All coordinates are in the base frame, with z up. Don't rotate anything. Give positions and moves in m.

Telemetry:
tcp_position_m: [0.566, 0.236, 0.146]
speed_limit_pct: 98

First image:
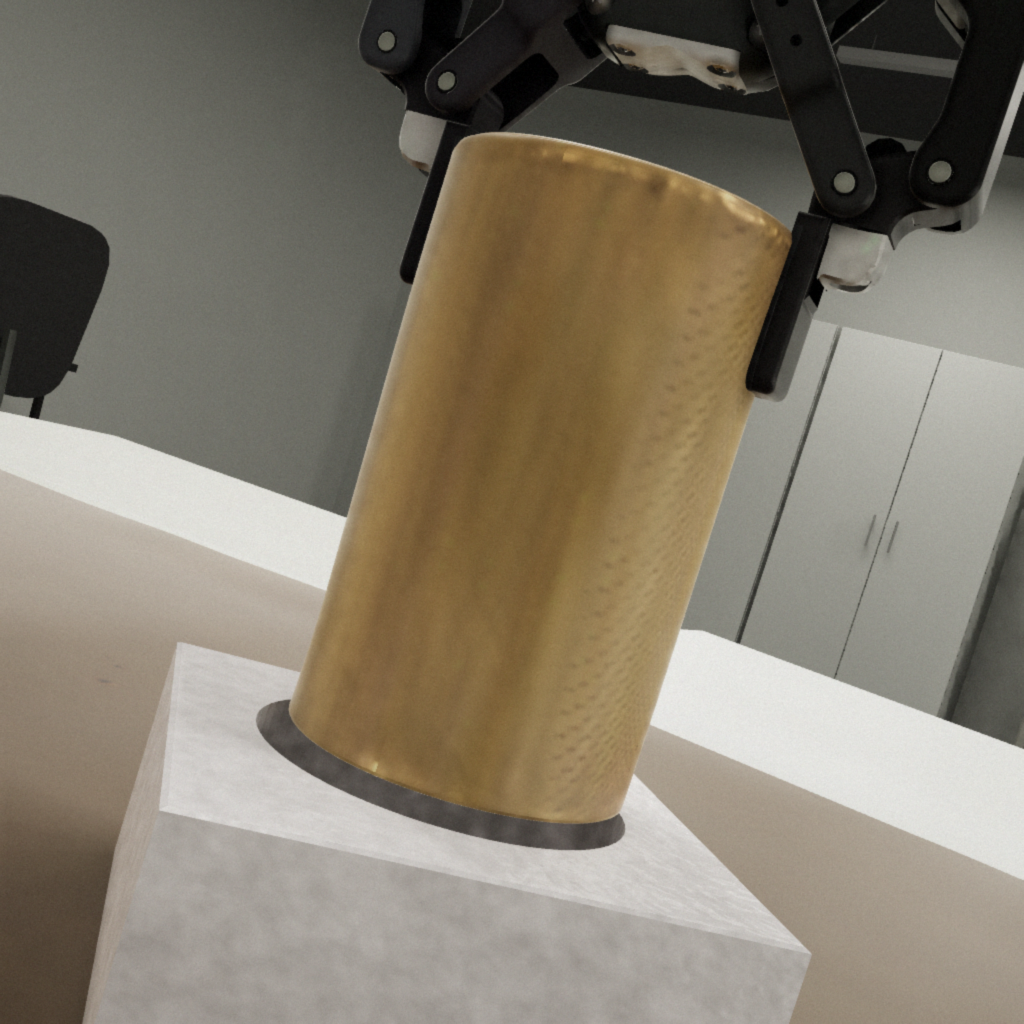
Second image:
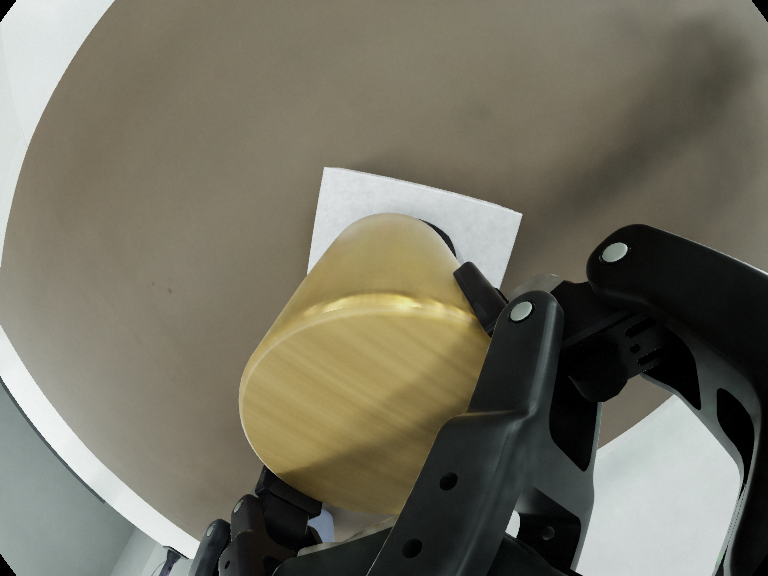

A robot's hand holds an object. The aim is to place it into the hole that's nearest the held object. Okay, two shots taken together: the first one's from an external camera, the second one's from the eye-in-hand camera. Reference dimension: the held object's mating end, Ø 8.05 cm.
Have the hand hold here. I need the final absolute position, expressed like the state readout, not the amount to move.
[0.566, 0.236, 0.146]
